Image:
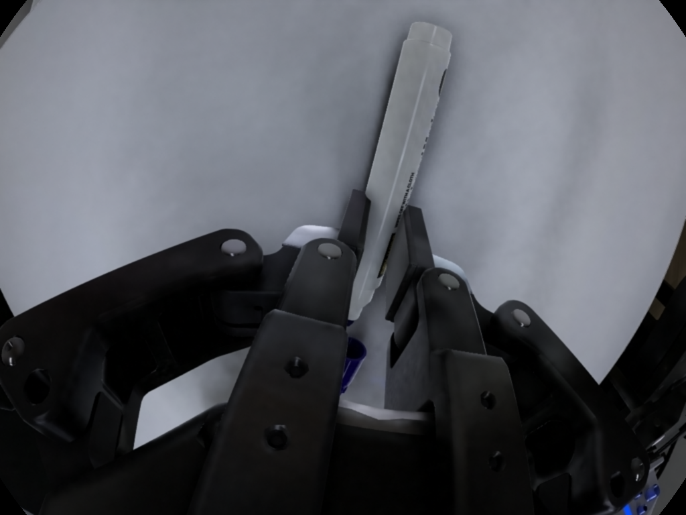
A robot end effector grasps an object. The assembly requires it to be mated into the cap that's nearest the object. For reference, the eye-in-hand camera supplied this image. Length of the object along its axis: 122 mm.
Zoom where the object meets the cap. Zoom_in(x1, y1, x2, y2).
zoom_in(290, 270, 390, 370)
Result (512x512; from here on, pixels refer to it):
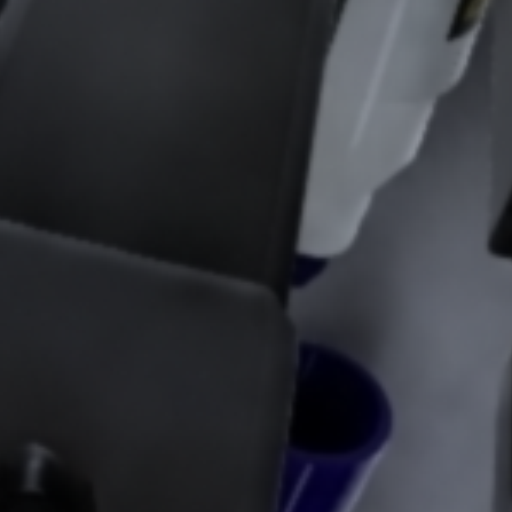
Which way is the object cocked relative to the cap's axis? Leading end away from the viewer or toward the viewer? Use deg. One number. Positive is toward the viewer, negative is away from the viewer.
-5
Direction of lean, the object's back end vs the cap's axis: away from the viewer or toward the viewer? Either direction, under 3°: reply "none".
Toward
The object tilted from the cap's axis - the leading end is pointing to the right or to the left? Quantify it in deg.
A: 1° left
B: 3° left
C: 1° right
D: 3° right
D
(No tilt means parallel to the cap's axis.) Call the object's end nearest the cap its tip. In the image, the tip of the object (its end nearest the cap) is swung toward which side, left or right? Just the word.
right
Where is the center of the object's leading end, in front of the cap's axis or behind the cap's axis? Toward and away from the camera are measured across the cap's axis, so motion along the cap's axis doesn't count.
Behind
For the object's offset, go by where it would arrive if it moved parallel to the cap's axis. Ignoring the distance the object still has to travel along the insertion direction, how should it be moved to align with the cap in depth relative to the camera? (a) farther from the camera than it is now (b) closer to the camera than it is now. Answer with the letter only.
b
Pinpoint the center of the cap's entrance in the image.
(313, 399)
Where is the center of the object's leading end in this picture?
(295, 283)
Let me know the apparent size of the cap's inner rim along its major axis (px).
142 px
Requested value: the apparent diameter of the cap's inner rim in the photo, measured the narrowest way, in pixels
98 px
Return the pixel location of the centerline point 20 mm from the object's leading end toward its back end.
(346, 120)
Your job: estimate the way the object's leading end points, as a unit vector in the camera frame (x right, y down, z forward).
[-0.20, 0.82, 0.54]
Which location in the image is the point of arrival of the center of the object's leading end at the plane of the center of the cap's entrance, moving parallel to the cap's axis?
(265, 356)
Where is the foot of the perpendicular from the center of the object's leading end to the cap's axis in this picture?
(345, 328)
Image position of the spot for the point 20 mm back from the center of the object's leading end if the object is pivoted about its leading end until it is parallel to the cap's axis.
(363, 111)
